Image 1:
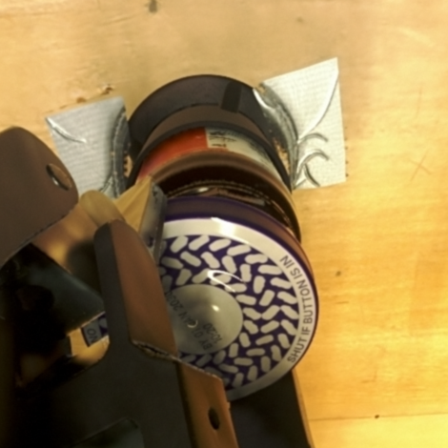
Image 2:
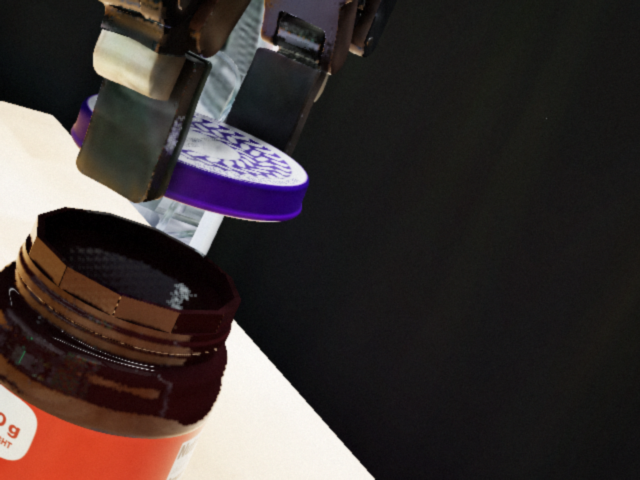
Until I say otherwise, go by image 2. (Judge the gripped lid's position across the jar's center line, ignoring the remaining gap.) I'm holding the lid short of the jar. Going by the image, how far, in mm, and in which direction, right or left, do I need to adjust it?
2.4 mm, left
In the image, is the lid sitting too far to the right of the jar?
Yes
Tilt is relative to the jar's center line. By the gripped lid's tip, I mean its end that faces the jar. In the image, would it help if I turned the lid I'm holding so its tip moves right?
No
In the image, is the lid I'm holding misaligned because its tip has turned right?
Yes
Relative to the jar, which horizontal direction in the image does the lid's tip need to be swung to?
Left
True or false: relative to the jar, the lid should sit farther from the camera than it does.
False
